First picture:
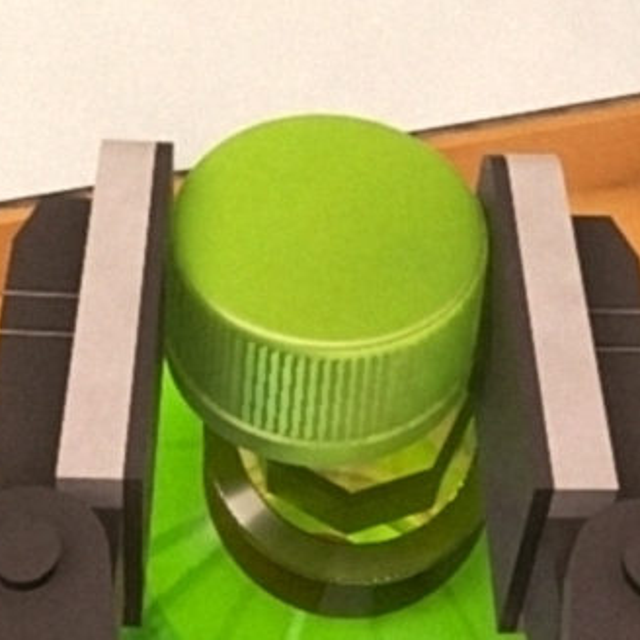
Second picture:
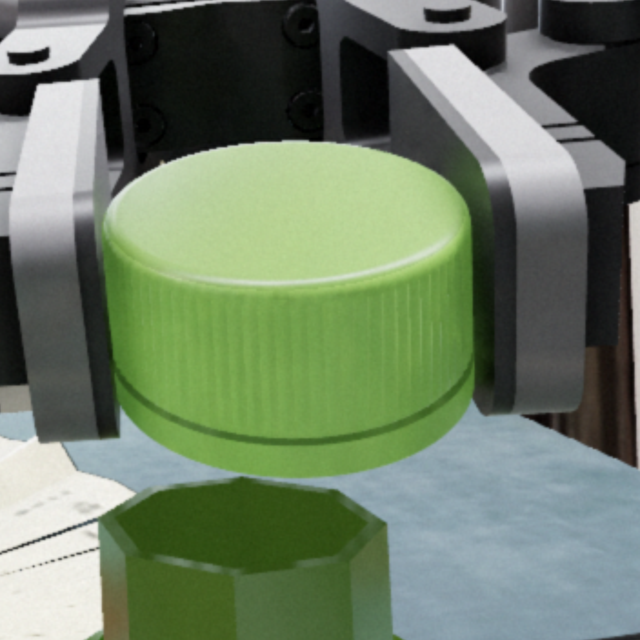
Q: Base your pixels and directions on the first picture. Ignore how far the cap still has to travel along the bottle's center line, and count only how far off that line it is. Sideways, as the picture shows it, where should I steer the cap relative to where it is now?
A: Further right
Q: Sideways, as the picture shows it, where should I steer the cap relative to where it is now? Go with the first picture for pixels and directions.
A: Further right
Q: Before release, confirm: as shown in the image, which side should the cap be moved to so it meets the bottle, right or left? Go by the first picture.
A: Right
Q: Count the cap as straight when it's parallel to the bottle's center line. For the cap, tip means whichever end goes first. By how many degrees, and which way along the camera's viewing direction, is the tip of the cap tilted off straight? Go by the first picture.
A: 20.3° toward the camera
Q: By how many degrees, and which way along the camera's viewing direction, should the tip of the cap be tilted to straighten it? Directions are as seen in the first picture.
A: 20.3° away from the camera
